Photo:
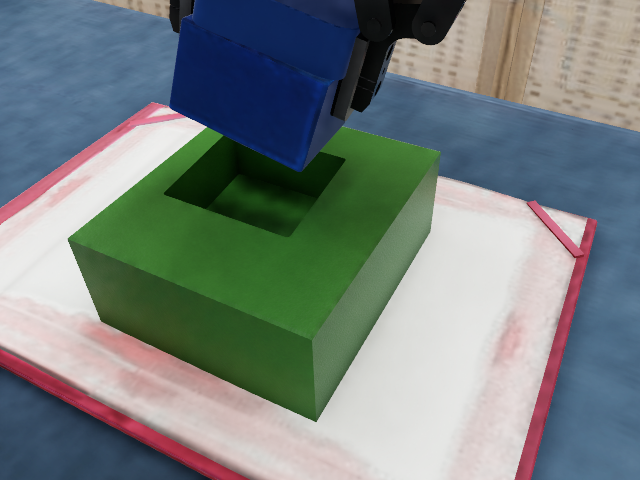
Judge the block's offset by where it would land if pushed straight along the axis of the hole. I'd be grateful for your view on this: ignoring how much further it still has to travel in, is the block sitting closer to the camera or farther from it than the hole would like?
farther
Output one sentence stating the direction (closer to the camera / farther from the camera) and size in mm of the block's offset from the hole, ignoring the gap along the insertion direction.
The block is 2.2 mm farther from the camera.
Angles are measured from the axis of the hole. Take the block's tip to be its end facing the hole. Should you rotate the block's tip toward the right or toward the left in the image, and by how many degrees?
Toward the right, 18°
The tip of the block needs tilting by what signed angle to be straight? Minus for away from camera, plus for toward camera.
-2°
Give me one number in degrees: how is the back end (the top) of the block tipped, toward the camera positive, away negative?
-2°
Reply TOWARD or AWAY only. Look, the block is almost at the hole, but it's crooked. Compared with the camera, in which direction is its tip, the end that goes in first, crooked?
TOWARD
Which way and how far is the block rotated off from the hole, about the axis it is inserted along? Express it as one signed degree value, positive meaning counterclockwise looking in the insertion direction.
+3°
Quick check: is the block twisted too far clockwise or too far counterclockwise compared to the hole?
counterclockwise
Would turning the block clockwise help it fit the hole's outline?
Yes.
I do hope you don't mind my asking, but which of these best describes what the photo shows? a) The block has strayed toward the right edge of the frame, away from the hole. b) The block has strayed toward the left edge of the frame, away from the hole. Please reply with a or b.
a
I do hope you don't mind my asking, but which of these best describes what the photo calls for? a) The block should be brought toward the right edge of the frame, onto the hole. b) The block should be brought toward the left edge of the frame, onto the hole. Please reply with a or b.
b
